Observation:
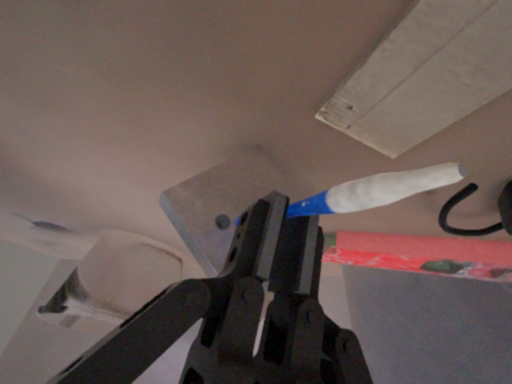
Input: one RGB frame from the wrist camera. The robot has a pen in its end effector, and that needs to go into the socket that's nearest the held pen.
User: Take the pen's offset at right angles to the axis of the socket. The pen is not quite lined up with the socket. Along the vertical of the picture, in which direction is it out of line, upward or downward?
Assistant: Downward
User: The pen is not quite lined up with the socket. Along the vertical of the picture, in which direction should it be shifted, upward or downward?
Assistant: Upward
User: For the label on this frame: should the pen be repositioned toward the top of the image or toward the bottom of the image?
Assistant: Top
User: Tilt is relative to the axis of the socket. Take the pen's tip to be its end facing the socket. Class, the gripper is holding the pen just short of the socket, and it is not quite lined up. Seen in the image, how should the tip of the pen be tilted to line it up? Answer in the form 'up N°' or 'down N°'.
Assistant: down 11°
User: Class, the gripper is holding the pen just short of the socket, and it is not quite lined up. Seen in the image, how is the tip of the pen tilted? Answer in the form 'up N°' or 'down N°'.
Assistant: up 11°
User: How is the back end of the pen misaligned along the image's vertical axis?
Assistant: Tilted down
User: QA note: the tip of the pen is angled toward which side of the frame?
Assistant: Right
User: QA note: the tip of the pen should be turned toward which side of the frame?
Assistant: Left
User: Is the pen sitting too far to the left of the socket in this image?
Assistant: No
